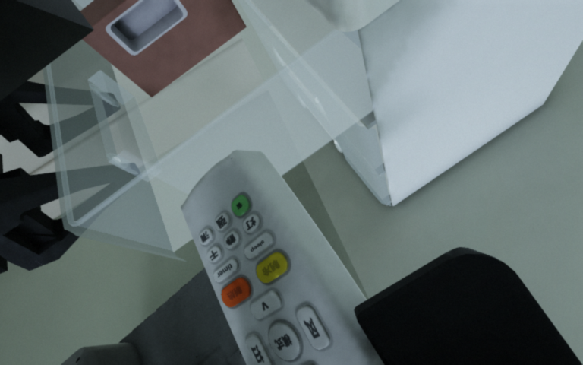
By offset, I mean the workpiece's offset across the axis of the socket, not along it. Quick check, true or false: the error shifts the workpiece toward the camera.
True
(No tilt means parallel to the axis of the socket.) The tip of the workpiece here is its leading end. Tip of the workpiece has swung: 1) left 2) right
1
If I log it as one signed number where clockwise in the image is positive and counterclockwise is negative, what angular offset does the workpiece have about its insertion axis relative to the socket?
-24°
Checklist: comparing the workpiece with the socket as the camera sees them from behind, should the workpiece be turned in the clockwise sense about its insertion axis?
Yes
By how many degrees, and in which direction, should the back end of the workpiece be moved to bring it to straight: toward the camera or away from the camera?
14°, toward the camera
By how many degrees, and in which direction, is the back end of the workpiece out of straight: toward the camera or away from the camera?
14°, away from the camera
